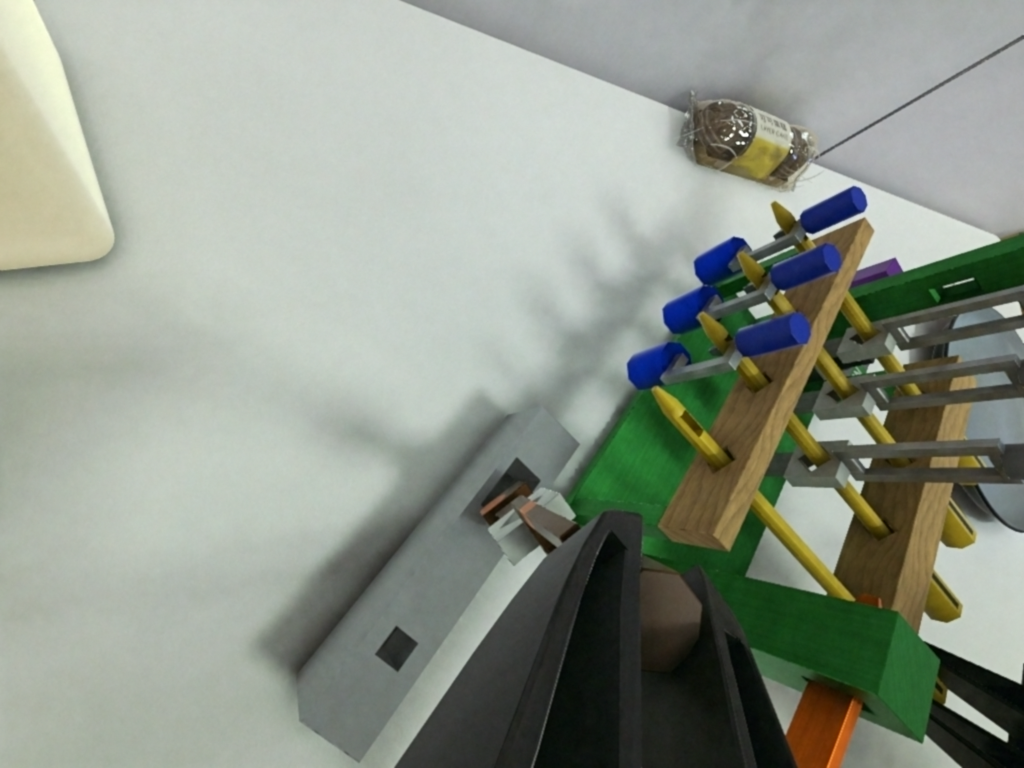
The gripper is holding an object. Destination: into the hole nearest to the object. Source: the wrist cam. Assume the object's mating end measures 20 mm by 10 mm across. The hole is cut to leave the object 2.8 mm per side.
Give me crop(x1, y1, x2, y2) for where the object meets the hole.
crop(390, 360, 650, 620)
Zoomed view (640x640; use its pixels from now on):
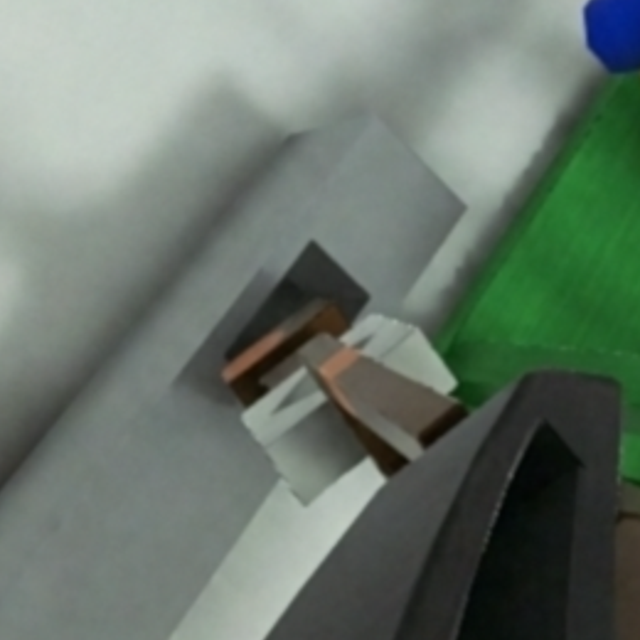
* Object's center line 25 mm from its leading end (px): (311, 377)
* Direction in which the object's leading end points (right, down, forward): [-0.15, 0.15, 0.98]
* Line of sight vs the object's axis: 10 degrees
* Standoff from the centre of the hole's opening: 6.8 mm
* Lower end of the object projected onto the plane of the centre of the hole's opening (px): (269, 355)
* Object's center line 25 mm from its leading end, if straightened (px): (361, 369)
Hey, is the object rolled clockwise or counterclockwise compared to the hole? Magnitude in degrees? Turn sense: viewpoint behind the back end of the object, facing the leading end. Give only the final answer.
13 degrees clockwise
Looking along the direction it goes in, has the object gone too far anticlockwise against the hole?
No
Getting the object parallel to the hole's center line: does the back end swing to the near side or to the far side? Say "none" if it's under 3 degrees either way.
Far side
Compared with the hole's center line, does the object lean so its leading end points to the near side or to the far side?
Far side
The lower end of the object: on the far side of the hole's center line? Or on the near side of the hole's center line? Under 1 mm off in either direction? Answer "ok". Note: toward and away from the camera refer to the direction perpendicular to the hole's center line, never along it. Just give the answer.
Near side
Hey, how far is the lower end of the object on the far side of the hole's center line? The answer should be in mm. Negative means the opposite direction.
-5.0
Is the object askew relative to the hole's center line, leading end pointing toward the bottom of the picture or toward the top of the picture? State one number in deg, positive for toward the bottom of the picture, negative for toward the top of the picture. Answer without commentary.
-4
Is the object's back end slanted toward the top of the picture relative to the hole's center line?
No
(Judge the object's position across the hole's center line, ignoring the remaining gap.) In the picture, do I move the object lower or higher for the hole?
Move it higher in the picture.
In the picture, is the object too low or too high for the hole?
It's too low in the picture.
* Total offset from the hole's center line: 7.5 mm
